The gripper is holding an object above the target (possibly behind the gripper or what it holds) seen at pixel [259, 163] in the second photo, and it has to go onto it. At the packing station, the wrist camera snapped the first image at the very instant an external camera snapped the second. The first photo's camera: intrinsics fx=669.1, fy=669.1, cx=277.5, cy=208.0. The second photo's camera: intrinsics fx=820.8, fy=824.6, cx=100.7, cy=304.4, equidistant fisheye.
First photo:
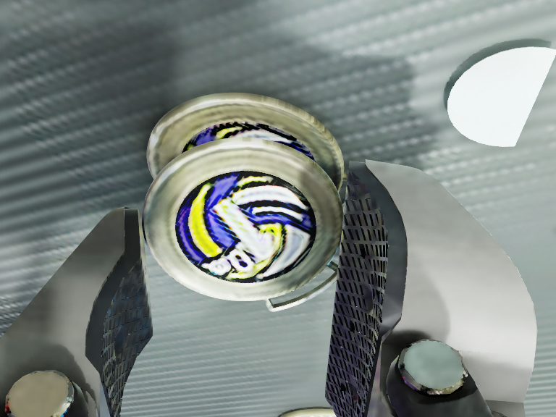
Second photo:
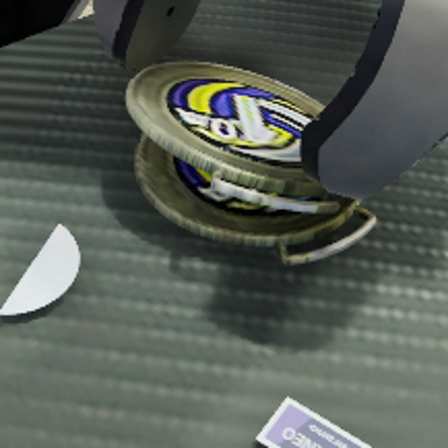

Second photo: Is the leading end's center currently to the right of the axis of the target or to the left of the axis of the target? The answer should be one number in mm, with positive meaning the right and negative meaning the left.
-2.2

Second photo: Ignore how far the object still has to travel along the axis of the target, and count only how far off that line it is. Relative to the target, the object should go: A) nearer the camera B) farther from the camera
B

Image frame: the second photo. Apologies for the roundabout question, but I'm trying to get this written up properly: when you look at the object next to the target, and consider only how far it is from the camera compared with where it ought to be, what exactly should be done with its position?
Move it farther from the camera

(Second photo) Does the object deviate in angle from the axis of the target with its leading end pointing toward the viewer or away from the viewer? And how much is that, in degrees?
12 deg toward

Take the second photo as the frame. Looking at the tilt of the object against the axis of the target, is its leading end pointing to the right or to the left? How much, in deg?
12 deg left
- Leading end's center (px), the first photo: (250, 229)
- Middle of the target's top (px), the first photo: (254, 176)
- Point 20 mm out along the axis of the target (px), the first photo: (243, 258)
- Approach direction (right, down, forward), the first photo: [0.08, -0.79, 0.61]
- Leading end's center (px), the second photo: (249, 134)
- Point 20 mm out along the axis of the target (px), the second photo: (270, 62)
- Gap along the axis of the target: 9.6 mm
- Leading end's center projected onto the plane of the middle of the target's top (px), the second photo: (244, 180)
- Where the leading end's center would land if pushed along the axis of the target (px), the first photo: (255, 192)

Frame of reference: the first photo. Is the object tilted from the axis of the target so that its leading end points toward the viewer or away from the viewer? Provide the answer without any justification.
Away

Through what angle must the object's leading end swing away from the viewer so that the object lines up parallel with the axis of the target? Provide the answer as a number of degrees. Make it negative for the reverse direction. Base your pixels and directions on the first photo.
-17
